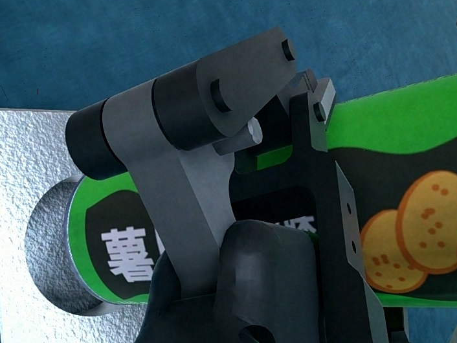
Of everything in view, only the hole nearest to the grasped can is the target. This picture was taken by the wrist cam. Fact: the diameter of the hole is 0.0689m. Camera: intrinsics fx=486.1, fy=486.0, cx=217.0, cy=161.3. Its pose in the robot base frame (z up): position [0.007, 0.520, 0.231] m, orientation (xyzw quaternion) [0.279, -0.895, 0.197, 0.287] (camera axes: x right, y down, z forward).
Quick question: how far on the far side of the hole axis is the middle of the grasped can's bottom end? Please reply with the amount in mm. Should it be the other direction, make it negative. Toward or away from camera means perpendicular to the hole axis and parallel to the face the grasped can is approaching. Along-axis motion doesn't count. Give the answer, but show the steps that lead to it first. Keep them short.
Leading end at (124, 230), hole at (96, 242)
Gap along the axis ≈ 16.6 mm
Pushed straight in, it lands at (108, 233)
Its miss has a component of 12.7 px farther from the camera
Scale that way ≈ 1.89 px/mm
Offset = 12.7 / 1.89 = 6.7 mm
=> 6.7
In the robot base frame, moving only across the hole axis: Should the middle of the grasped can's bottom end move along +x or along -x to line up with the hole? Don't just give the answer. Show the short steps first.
Move down in the image ≈ 3.5 mm, along [-0.66, 0.75, 0.00]
Move farther from the camera ≈ -6.7 mm, along [-0.75, -0.66, 0.00]
x: 3.5 × -0.66 + -6.7 × -0.75 = 2.7 mm
=> +x
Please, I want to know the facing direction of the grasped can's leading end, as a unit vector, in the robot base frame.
[0.19, 0.13, -0.97]
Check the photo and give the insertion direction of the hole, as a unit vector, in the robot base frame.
[0.00, 0.00, -1.00]
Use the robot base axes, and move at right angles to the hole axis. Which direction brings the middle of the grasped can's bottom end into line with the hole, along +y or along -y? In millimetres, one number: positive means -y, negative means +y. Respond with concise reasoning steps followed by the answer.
Move down in the image ≈ 3.5 mm, along [-0.66, 0.75, 0.00]
Move farther from the camera ≈ -6.7 mm, along [-0.75, -0.66, 0.00]
y: 3.5 × 0.75 + -6.7 × -0.66 = 7.0 mm
=> -7.0
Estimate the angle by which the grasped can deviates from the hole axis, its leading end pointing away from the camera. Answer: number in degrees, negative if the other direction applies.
-13
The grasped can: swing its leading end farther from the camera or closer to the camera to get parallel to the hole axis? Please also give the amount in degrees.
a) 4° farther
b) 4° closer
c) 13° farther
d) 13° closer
c
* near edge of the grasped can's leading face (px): (63, 240)
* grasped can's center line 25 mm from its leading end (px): (162, 225)
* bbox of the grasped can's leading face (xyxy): [62, 160, 173, 304]
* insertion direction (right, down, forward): [-0.62, 0.19, 0.76]
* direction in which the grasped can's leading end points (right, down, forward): [-0.79, 0.17, 0.59]
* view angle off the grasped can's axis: 42°
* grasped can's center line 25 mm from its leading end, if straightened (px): (152, 225)
